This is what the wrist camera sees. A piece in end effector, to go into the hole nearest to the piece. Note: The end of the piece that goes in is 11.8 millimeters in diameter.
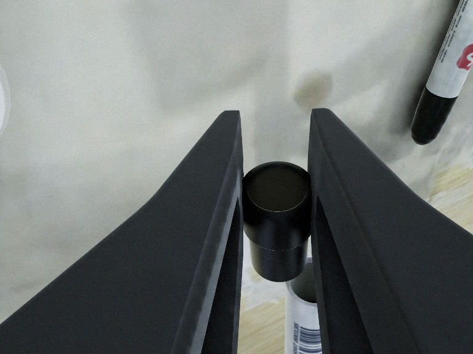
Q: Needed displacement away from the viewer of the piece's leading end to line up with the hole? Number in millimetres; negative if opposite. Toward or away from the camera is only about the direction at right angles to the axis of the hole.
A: 6.1
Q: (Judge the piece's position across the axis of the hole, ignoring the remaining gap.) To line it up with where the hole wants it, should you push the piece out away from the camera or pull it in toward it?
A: Push out
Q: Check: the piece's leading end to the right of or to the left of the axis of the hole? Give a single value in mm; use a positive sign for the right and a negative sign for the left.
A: -8.3
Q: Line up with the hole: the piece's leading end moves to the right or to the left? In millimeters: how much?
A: right, 8.3 mm
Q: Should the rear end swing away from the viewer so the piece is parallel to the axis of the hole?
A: yes
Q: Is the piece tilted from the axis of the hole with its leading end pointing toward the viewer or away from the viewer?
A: away
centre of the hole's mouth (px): (314, 280)
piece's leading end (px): (278, 258)
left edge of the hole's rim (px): (289, 278)
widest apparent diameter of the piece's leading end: 56 px
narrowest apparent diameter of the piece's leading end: 48 px
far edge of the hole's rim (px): (315, 260)
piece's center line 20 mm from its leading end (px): (277, 201)
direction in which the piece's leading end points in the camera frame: [0.08, 0.65, 0.76]
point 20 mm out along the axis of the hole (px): (319, 229)
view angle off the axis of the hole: 33°
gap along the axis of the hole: 16.9 mm
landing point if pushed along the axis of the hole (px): (279, 299)
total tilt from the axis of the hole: 4°
